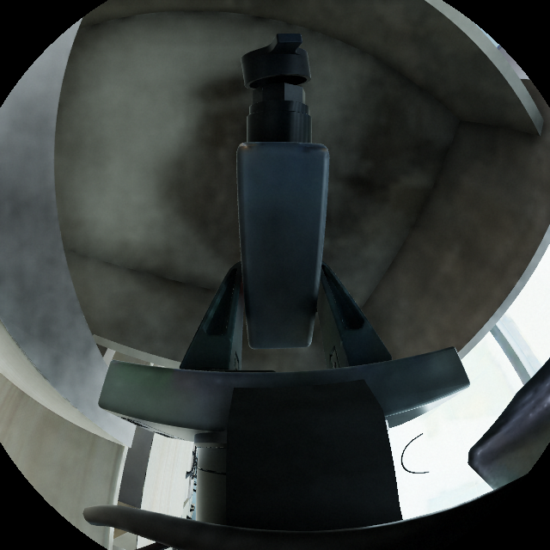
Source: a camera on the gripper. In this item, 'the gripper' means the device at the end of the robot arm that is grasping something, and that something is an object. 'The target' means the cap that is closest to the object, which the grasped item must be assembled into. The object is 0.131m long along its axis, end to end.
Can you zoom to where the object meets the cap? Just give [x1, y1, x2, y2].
[180, 50, 380, 250]
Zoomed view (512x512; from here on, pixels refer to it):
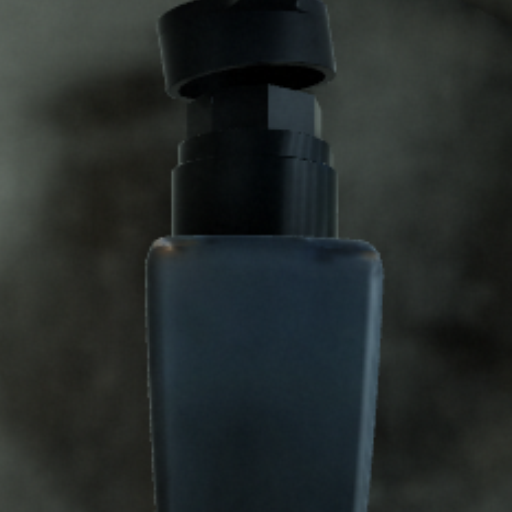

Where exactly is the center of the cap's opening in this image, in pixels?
(251, 83)

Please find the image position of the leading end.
(255, 105)

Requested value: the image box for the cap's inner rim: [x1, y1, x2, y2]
[179, 64, 326, 99]

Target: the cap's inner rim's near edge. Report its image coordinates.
(249, 66)

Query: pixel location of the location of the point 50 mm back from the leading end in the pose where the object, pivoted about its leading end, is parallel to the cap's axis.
(284, 345)

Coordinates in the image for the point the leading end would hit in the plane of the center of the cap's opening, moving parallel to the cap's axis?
(253, 87)

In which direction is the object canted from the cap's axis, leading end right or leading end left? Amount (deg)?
right, 7°

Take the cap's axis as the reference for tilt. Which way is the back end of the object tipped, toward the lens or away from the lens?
Toward the lens

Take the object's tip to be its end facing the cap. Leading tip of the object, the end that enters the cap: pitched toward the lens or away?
Away

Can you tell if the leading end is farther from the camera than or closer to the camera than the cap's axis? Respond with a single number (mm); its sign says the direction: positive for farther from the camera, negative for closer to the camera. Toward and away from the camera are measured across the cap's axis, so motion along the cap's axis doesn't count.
4
